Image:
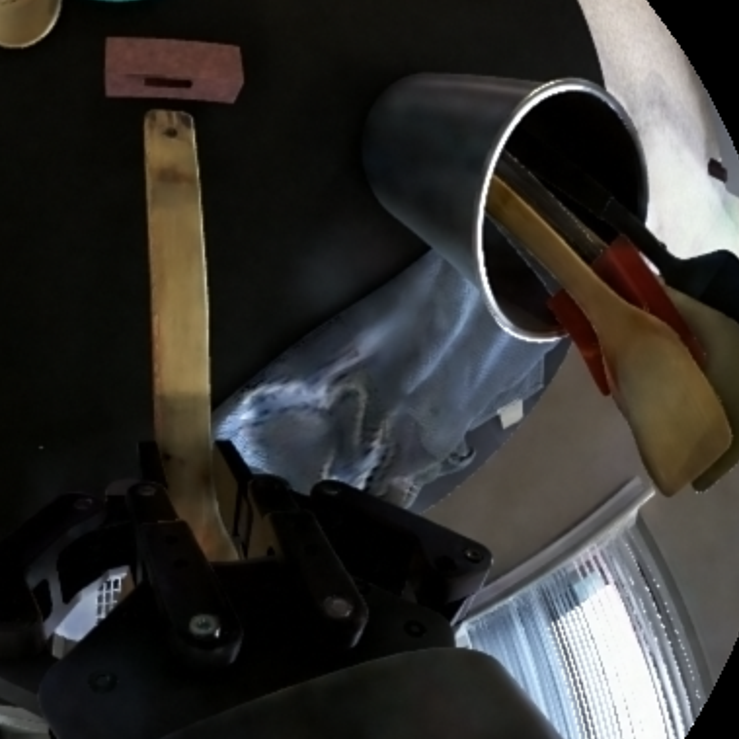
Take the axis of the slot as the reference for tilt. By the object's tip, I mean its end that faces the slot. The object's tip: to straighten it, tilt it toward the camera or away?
Toward, by 14°.
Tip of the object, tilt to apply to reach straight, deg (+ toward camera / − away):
14°
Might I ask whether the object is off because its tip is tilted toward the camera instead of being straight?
No
